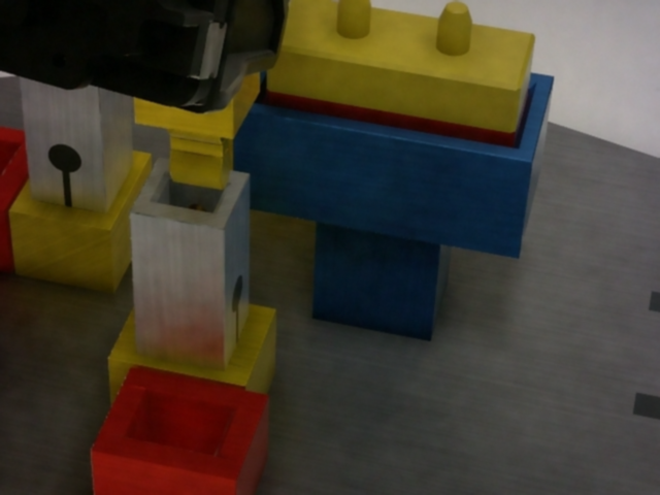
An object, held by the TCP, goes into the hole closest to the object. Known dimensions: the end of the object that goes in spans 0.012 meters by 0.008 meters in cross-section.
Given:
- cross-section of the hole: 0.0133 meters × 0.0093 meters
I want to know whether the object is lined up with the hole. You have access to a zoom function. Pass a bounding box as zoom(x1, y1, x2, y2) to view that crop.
zoom(110, 80, 270, 240)
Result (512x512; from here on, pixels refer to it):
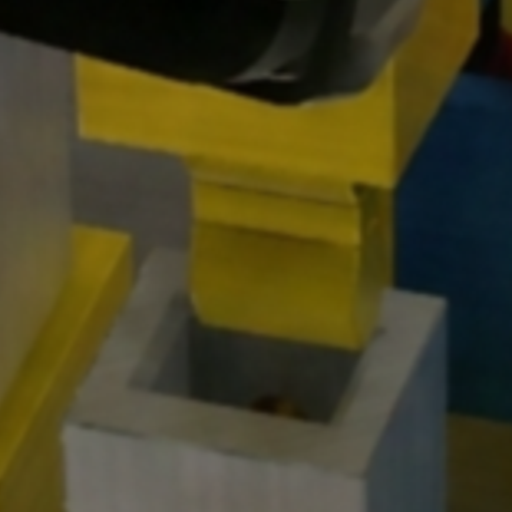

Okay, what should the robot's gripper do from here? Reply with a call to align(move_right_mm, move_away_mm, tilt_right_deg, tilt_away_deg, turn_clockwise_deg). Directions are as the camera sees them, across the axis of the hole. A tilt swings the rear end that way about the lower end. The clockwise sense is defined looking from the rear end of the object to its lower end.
align(-2.3, 0.1, 1, -3, -1)

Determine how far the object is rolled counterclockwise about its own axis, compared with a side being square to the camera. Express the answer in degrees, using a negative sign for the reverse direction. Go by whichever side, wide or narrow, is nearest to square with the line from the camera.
-19

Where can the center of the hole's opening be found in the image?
(256, 357)

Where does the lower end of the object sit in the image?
(289, 323)

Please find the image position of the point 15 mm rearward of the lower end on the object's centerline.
(283, 143)

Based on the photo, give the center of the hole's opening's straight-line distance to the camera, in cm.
39.0 cm

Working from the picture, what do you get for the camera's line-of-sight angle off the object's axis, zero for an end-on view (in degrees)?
55°

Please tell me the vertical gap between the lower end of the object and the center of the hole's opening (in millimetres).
3 mm

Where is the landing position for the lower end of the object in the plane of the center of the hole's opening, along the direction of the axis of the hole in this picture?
(290, 358)

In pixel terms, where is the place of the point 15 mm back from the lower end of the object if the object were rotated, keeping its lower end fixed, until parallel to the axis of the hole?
(287, 150)

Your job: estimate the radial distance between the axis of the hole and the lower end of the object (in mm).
2 mm

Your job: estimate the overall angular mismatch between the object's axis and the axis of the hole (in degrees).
3°
